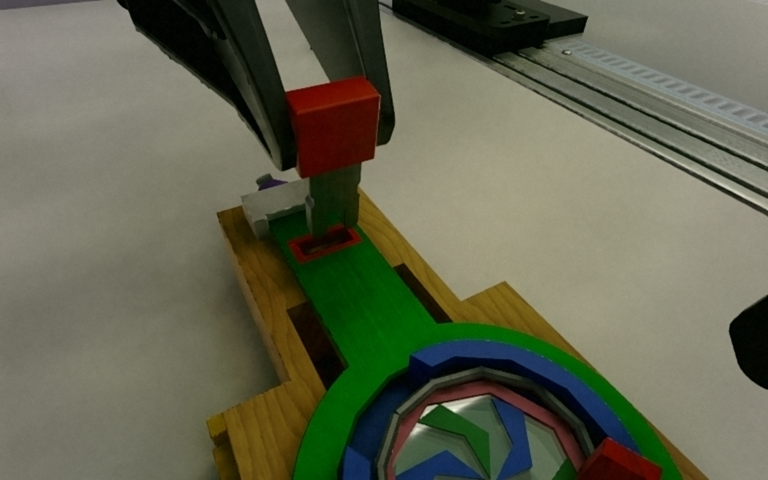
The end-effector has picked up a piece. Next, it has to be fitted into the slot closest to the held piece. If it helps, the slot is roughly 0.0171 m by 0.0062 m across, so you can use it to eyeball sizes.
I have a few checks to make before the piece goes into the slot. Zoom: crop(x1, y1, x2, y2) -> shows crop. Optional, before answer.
crop(180, 0, 480, 300)
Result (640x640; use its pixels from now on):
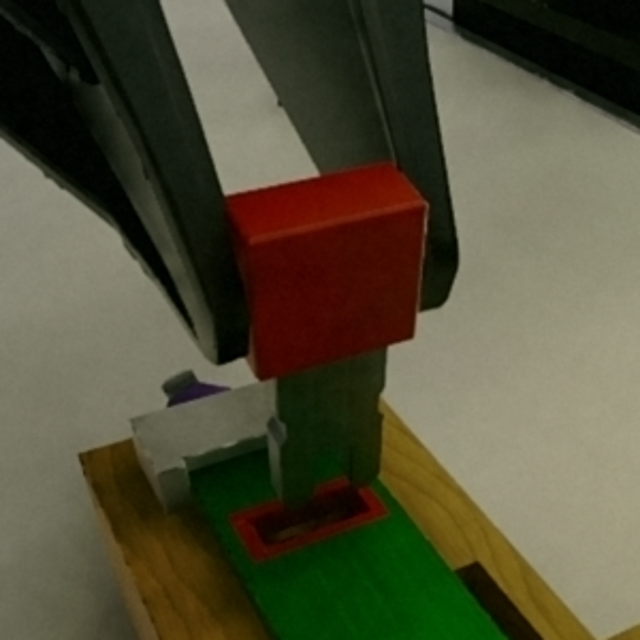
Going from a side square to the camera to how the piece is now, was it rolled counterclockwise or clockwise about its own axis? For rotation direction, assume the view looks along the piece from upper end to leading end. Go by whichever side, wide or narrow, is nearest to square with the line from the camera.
counterclockwise
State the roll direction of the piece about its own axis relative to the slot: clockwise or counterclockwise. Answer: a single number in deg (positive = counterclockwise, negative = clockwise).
-2
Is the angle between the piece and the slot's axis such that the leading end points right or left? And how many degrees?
left, 2 degrees
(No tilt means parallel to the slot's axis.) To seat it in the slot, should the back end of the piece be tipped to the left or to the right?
left
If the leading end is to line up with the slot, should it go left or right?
left
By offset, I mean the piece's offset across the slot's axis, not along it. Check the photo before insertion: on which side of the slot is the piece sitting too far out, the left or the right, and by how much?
The right, 3 mm
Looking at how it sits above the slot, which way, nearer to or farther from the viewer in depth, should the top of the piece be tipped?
Away from the viewer
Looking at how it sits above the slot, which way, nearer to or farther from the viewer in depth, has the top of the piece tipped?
Toward the viewer
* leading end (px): [326, 494]
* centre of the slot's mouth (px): [309, 515]
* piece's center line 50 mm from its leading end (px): [324, 214]
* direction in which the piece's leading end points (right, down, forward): [-0.09, 0.62, 0.78]
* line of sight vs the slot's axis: 48 degrees
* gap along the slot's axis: 5 mm
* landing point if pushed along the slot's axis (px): [328, 516]
